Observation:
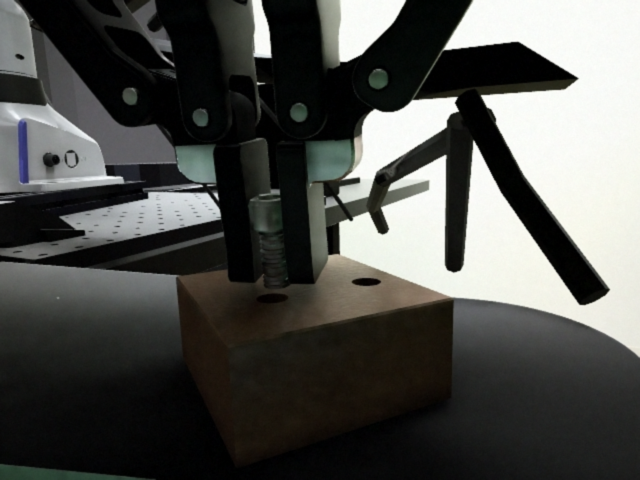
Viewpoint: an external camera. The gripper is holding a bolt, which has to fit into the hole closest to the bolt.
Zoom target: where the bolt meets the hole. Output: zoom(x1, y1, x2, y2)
zoom(170, 120, 360, 310)
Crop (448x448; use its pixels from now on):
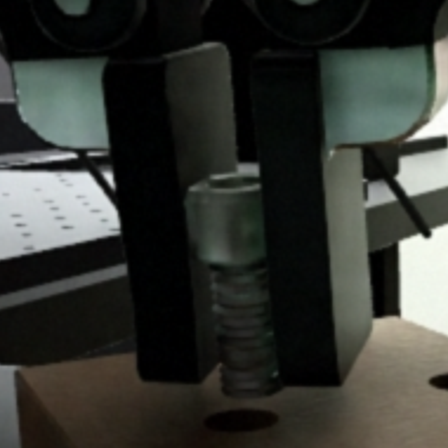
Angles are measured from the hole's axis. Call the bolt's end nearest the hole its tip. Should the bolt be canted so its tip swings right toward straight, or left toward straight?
Left
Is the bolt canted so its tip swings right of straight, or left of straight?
Right
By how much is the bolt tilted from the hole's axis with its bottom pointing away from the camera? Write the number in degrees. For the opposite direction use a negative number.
6.0
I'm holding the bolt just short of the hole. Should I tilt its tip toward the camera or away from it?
Toward the camera.
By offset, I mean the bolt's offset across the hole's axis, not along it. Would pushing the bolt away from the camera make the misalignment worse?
Yes
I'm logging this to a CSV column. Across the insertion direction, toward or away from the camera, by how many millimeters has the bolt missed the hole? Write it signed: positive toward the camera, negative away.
-4.6
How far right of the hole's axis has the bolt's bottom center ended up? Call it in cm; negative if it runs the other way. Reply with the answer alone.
0.16
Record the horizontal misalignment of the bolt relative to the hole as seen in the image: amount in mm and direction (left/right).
1.6 mm right
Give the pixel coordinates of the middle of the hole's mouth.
x=241, y=420
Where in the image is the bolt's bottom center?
x=253, y=386
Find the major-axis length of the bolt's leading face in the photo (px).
65 px
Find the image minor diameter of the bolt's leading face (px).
24 px
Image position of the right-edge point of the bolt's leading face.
x=285, y=383
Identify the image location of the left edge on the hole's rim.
x=202, y=422
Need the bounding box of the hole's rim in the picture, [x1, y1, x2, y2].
[203, 408, 279, 432]
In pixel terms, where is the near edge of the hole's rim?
x=241, y=432
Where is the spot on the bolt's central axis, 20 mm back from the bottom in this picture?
x=238, y=223
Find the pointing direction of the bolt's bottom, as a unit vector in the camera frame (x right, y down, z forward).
[0.06, 0.95, 0.29]
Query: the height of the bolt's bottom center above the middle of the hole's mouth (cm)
0.26 cm
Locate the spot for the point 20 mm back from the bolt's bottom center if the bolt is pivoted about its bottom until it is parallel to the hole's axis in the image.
x=245, y=220
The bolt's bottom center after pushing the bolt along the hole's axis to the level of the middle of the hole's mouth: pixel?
x=254, y=407
